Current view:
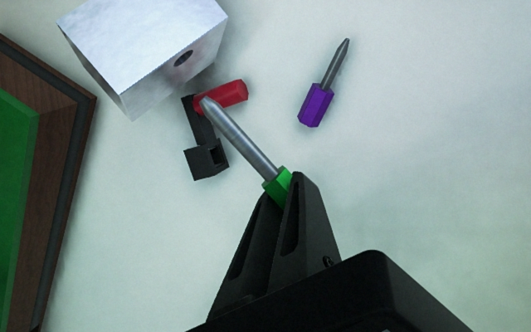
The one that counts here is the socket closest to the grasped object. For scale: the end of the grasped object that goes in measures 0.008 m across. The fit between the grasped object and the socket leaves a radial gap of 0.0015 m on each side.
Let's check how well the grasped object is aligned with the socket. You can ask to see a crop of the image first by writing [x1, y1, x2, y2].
[140, 30, 270, 160]
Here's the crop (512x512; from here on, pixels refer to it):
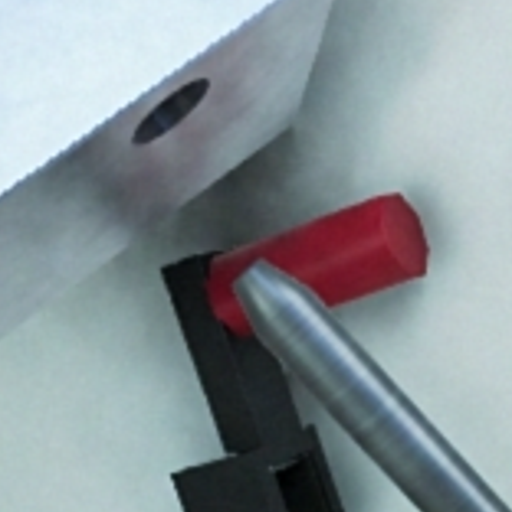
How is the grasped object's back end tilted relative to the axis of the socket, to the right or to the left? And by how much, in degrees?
2.4° right
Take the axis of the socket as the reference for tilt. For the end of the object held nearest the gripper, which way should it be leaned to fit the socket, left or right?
left
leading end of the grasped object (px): (245, 271)
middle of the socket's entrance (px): (170, 112)
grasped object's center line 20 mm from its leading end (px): (368, 404)
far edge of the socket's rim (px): (178, 122)
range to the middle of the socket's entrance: 17.3 cm
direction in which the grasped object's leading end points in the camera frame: [-0.66, -0.73, -0.18]
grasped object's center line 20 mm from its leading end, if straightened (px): (362, 409)
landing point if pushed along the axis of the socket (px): (134, 139)
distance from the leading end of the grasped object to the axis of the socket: 5.1 mm
